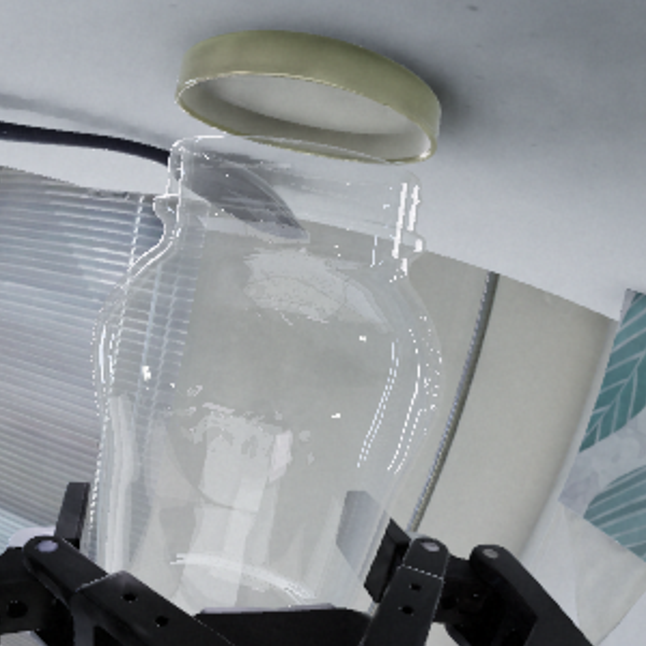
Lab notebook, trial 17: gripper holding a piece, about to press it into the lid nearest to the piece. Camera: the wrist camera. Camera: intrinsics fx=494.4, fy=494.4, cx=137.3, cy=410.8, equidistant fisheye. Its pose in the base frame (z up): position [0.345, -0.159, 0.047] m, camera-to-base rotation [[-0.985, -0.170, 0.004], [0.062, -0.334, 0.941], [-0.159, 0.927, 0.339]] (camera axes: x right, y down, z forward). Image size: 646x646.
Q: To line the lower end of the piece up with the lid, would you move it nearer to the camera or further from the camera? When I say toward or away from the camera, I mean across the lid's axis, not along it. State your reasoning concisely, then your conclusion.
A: Leading end at [296, 160], lid at [305, 125]
Gap along the axis ≈ 11.3 mm
Pushed straight in, it lands at [303, 116]
Its miss has a component of 8.5 px nearer to the camera
Scale that way ≈ 1.13 px/mm
Offset = 8.5 / 1.13 = 7.5 mm
Answer: further
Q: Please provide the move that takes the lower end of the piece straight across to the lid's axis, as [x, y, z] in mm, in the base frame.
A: [-2.4, 7.2, 0.0]
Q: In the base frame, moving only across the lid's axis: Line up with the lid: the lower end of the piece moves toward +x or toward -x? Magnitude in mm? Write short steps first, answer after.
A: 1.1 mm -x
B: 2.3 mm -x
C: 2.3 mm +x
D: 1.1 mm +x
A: Move to the right ≈ 0.7 mm, along [-0.98, -0.22, 0.00]
Move further from the camera ≈ 7.5 mm, along [-0.22, 0.98, 0.00]
x: 0.7 × -0.98 + 7.5 × -0.22 = -2.3 mm
Answer: B
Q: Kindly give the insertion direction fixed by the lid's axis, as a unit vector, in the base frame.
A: [0.00, 0.00, -1.00]
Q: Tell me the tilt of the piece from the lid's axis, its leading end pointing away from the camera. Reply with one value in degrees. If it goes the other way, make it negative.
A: -4
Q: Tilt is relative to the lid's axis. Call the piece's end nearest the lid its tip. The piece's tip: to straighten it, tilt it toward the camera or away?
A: Away, by 4°.
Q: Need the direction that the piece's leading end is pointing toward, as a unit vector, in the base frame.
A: [0.08, -0.06, -0.99]
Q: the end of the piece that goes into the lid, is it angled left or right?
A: left
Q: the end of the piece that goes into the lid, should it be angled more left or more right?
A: right
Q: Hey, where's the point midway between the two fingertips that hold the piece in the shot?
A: [215, 495]
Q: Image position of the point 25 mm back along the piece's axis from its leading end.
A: [285, 263]
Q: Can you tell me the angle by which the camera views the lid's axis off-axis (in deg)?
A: 74
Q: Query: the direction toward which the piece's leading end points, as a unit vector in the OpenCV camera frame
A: [0.07, -0.92, -0.39]
